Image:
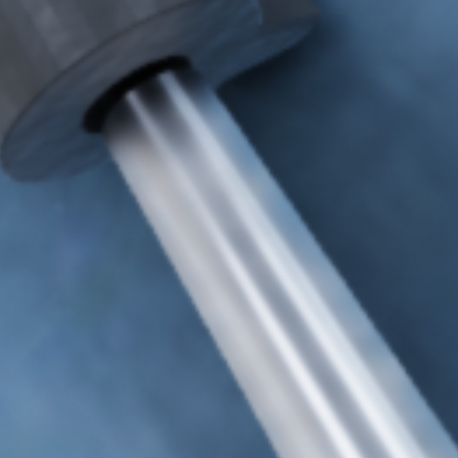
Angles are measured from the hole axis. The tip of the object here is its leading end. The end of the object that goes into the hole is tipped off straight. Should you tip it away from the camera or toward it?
toward
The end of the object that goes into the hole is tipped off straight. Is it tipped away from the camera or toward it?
away
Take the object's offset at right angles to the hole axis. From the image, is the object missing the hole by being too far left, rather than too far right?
No
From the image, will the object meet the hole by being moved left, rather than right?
Yes
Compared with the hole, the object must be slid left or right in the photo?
Left
